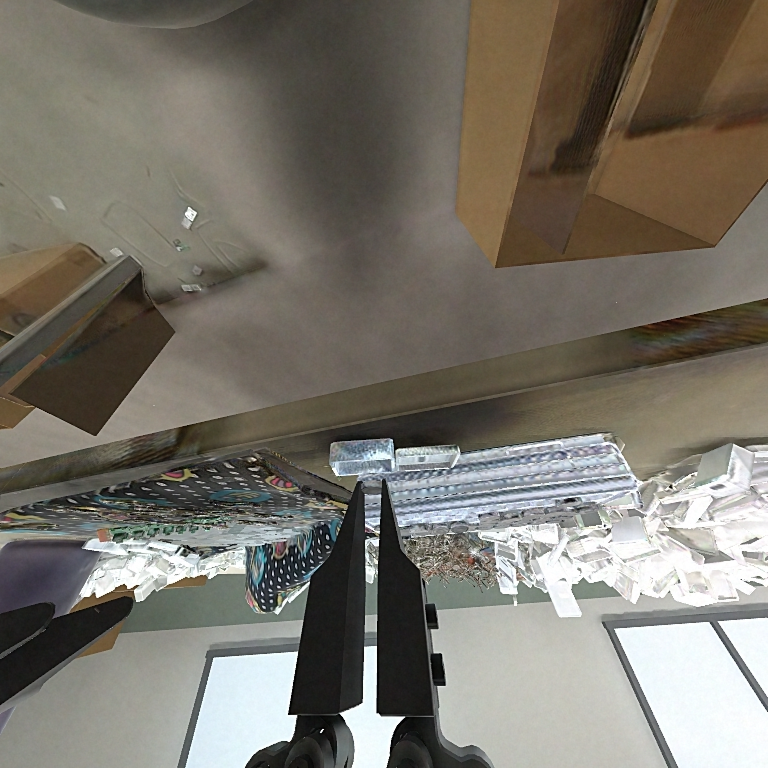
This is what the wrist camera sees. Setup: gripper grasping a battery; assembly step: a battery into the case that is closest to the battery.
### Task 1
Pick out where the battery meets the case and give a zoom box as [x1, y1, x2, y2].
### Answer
[320, 390, 450, 520]
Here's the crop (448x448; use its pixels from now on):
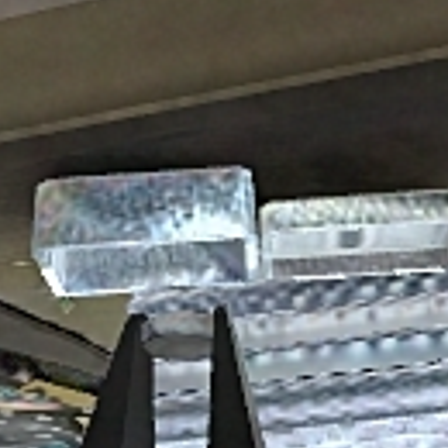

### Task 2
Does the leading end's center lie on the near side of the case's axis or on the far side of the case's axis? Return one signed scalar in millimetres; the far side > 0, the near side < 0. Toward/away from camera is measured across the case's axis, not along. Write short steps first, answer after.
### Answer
Leading end at [184, 322], case at [150, 267]
Gap along the axis ≈ 5.8 mm
Pushed straight in, it lands at [183, 276]
Its miss has a component of 10.9 px to the far side
Scale that way ≈ 2.72 px/mm
Offset = 10.9 / 2.72 = 4.0 mm
So: 4.0

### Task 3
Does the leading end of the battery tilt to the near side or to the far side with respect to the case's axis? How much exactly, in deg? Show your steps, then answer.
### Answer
If it were straight, the battery would be seen about 74° from end-on
It's seen about 72° from end-on
Its rear end leans 74 - 72 = 2° to the near side, so its leading end points to the far side
So: 2° to the far side

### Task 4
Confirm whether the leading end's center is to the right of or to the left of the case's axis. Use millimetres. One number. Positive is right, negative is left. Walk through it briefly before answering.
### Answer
Leading end at [184, 322], case at [150, 267]
Gap along the axis ≈ 5.8 mm
Pushed straight in, it lands at [183, 276]
Its miss has a component of 32.7 px right
Scale that way ≈ 7.73 px/mm
Offset = 32.7 / 7.73 = 4.2 mm
So: 4.2

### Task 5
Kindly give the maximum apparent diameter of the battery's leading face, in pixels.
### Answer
90

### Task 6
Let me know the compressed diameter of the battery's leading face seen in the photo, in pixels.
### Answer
30
